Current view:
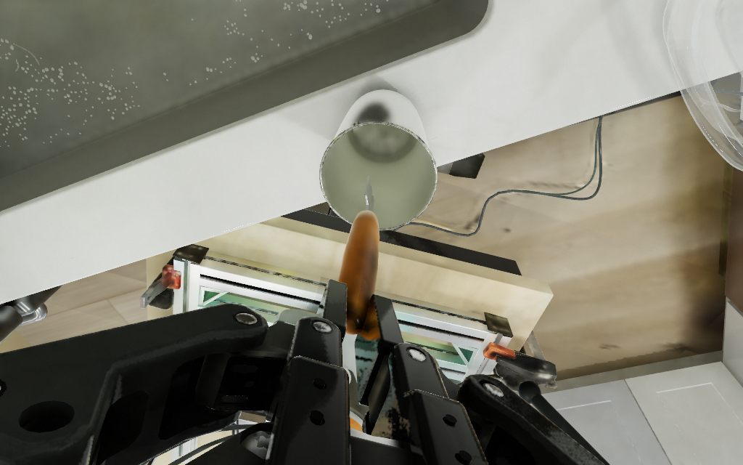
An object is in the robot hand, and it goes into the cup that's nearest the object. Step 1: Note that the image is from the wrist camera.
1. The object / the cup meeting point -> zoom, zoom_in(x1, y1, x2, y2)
zoom_in(290, 90, 550, 350)
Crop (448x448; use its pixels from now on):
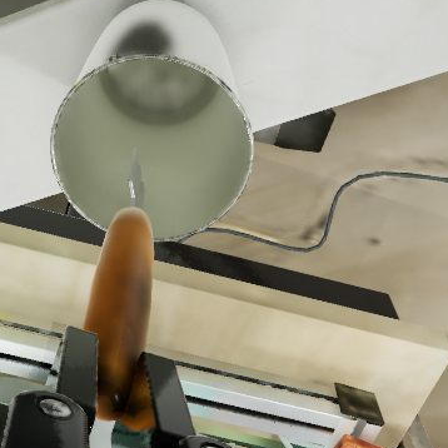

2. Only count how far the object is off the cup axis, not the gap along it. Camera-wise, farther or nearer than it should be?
Farther

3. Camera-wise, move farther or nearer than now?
Nearer

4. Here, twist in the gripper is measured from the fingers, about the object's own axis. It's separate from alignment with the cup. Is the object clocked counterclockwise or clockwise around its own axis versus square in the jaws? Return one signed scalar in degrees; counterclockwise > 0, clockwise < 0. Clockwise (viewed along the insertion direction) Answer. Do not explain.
30

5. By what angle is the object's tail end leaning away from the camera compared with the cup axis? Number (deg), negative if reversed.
0

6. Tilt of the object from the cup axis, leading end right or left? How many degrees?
right, 1°

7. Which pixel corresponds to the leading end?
[139, 168]

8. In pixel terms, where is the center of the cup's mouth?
[151, 155]

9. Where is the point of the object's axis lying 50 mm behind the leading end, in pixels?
[126, 248]

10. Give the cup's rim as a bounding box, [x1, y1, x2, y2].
[54, 60, 249, 238]

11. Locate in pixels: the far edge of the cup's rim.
[141, 238]

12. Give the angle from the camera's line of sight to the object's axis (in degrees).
25°

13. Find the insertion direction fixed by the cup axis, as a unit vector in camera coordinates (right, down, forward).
[0.05, -0.52, 0.85]

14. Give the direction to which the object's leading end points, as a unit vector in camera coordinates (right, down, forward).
[0.07, -0.51, 0.85]

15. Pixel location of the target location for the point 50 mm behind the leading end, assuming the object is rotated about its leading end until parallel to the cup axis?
[129, 249]

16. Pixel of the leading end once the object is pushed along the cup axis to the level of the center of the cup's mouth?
[139, 167]

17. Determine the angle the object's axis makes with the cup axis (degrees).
1°
